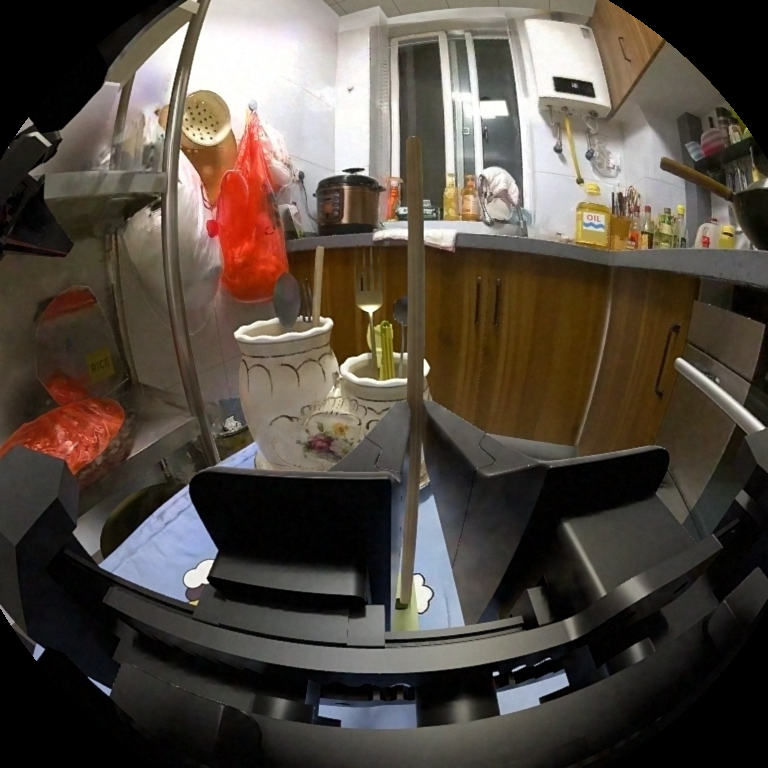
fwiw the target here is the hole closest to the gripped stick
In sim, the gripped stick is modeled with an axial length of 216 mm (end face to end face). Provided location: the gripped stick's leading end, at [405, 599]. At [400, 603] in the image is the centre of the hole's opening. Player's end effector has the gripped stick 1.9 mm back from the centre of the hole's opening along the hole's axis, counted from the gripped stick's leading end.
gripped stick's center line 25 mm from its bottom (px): [406, 577]
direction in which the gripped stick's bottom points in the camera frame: [0.01, 0.94, 0.33]
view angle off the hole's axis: 26°
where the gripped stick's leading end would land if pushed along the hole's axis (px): [405, 601]

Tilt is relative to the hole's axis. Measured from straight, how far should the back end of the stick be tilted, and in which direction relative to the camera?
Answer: 4°, toward the camera
